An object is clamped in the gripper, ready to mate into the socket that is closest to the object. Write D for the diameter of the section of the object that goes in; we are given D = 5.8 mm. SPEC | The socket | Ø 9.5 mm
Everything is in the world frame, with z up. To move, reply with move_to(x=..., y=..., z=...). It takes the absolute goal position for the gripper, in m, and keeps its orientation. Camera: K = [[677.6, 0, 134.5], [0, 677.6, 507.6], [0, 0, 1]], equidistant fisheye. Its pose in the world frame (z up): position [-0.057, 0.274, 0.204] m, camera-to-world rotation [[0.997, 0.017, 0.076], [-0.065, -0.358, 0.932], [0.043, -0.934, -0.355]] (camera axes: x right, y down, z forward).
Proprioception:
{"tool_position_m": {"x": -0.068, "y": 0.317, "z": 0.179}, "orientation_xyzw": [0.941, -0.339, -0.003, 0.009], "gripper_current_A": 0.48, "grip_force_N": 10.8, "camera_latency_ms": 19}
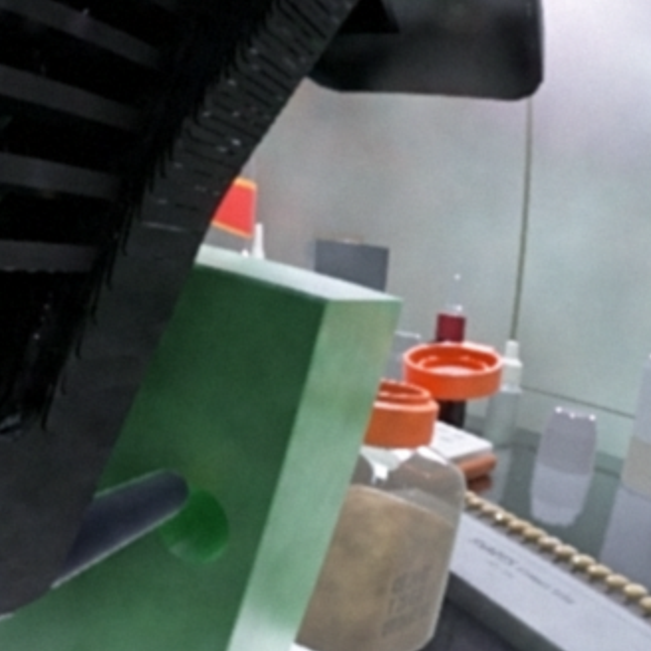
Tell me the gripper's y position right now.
0.317 m
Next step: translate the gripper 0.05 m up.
move_to(x=-0.068, y=0.317, z=0.229)
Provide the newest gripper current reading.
0.48 A
